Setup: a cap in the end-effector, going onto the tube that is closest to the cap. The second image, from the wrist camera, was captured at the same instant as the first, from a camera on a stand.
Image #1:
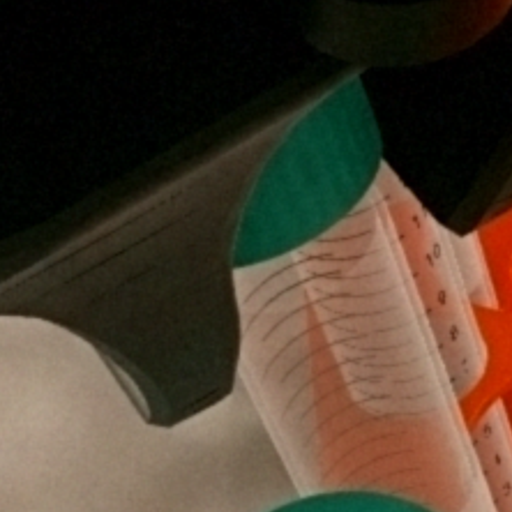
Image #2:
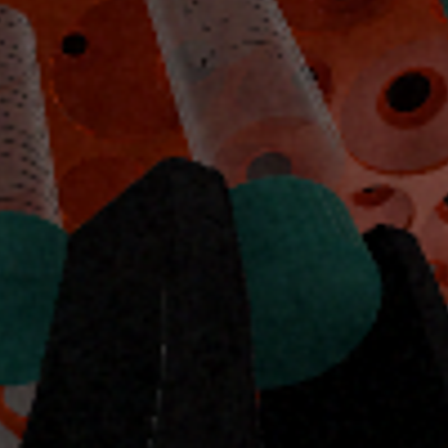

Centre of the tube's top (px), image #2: [274, 170]
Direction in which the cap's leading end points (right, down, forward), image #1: [0.42, 0.69, 0.59]
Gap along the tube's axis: 11.6 mm
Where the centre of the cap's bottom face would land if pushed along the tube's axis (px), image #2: [237, 189]
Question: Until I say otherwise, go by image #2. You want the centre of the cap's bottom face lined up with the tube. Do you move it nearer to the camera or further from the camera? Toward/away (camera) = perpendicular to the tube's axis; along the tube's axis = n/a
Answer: Nearer
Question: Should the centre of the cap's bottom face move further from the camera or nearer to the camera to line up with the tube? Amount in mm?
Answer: 0.8 mm nearer
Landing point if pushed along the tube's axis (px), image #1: [285, 277]
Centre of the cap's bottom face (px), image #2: [259, 255]
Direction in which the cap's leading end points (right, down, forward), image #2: [-0.30, -0.52, 0.80]
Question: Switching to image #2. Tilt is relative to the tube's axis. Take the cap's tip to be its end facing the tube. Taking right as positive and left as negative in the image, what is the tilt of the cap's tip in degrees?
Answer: -5°
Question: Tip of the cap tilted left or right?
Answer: Left
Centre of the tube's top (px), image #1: [284, 236]
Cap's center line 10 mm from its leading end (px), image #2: [290, 316]
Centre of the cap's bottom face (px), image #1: [243, 180]
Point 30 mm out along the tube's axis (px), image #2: [345, 357]
